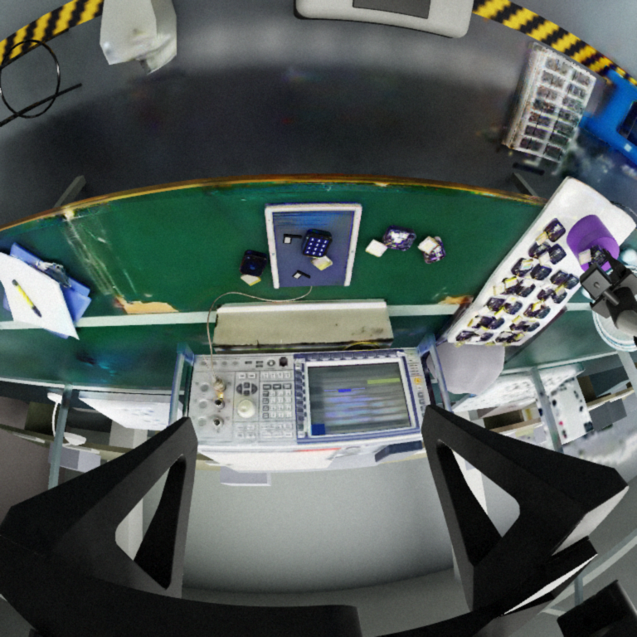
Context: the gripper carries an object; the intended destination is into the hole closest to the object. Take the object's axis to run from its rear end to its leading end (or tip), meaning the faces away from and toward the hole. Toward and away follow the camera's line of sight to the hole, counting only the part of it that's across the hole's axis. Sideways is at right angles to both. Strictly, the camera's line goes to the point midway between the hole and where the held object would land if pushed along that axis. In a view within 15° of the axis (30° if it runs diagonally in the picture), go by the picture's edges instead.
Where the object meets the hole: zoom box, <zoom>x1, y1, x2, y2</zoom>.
<zoom>537, 200, 637, 300</zoom>
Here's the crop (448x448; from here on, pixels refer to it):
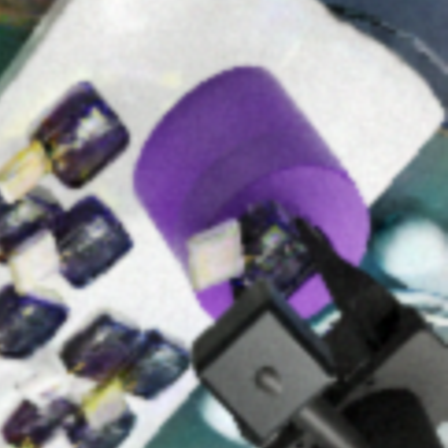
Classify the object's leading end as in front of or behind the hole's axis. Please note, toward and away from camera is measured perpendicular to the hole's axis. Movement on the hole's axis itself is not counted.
in front
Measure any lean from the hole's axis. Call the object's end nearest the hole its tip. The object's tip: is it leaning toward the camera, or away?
toward
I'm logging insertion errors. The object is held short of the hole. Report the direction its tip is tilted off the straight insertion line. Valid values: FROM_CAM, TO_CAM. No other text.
TO_CAM
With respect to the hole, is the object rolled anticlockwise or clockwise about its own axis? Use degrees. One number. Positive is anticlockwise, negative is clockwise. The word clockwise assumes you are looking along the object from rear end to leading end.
4
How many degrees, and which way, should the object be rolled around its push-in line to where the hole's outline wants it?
4° clockwise.
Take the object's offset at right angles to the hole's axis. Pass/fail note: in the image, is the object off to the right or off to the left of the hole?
Off to the left
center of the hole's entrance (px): (283, 253)
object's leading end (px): (262, 243)
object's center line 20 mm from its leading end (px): (281, 276)
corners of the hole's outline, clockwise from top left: (222, 255), (288, 193), (341, 251), (276, 309)
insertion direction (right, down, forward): [0.21, -0.78, 0.60]
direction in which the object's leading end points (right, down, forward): [0.13, -0.80, 0.59]
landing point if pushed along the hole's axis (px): (260, 240)
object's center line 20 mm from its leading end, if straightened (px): (279, 274)
